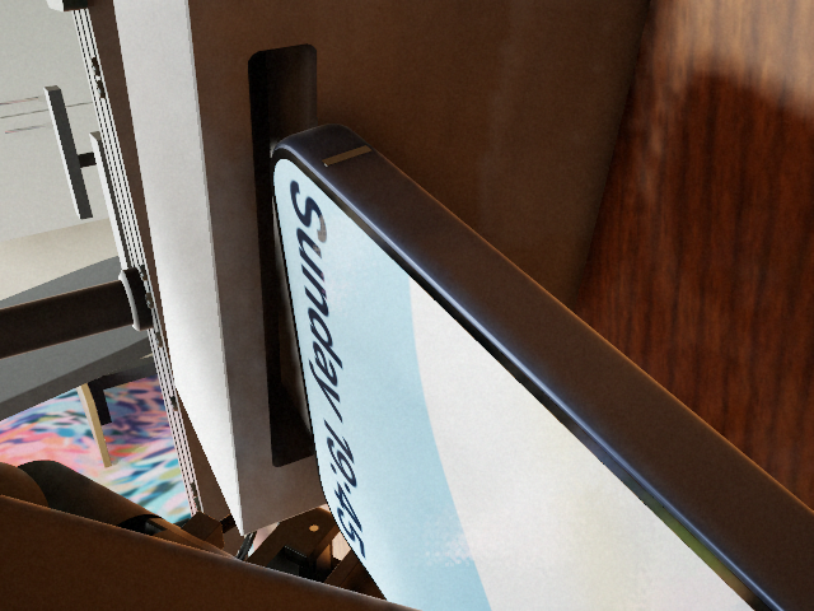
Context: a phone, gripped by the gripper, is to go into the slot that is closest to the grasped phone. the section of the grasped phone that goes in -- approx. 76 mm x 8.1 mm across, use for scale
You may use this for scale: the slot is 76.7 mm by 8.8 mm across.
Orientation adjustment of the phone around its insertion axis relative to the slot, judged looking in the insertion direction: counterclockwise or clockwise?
clockwise

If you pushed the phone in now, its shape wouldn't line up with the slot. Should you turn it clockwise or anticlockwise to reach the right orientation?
Turn it clockwise.

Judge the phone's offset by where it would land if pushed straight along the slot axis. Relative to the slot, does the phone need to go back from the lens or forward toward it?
Forward toward the lens, 6.0 mm.

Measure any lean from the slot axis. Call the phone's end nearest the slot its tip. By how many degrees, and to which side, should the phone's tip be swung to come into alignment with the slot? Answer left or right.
5 degrees, right

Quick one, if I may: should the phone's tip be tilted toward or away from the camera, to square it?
Toward

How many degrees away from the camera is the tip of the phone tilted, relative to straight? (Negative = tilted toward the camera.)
2°

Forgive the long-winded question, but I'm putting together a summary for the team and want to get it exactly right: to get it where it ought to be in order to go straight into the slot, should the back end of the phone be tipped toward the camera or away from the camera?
Away
